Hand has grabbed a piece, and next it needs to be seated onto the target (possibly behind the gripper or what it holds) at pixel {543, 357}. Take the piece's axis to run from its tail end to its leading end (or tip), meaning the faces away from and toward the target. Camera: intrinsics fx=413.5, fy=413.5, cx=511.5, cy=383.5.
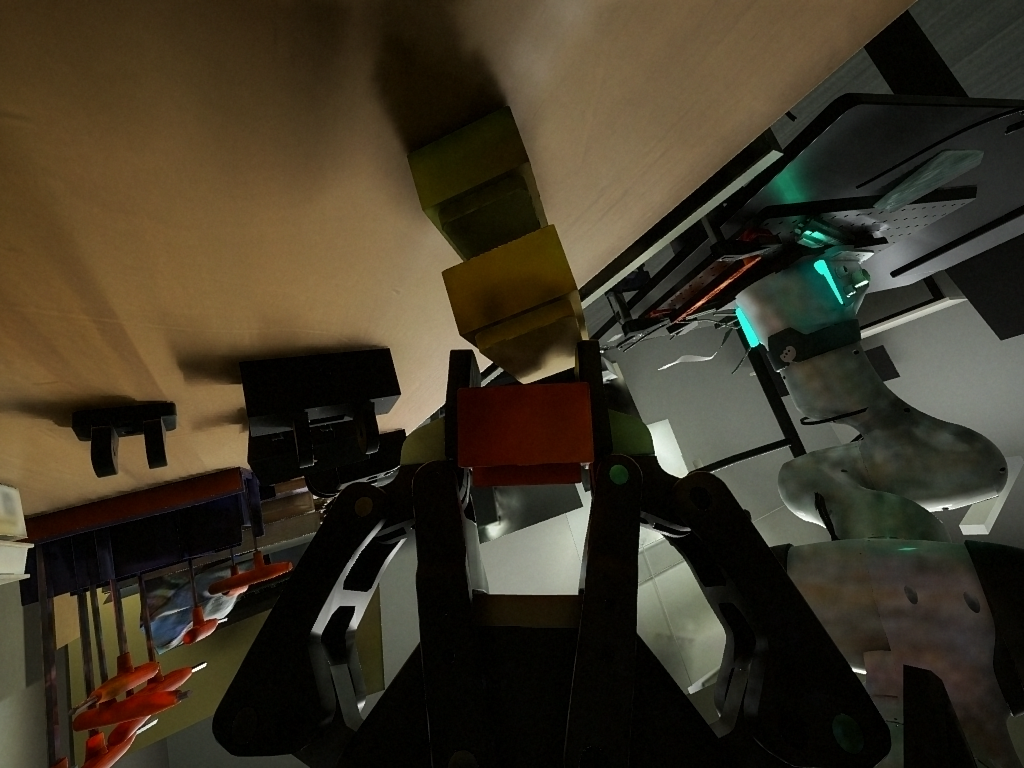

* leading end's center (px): (526, 406)
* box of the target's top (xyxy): [475, 312, 589, 385]
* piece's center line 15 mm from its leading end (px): (528, 454)
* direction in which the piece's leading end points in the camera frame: [-0.03, -0.97, 0.22]
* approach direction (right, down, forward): [-0.30, -0.93, 0.22]
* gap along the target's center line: 13.2 mm
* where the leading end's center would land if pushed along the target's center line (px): (514, 368)
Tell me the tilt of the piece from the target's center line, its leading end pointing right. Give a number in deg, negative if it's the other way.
15
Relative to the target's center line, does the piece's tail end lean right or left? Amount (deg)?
left, 15 deg
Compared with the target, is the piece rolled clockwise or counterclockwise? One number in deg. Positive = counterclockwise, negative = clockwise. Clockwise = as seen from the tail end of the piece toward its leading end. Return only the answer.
-11
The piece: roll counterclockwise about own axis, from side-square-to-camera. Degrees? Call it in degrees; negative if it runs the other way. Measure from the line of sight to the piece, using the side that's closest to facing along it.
1
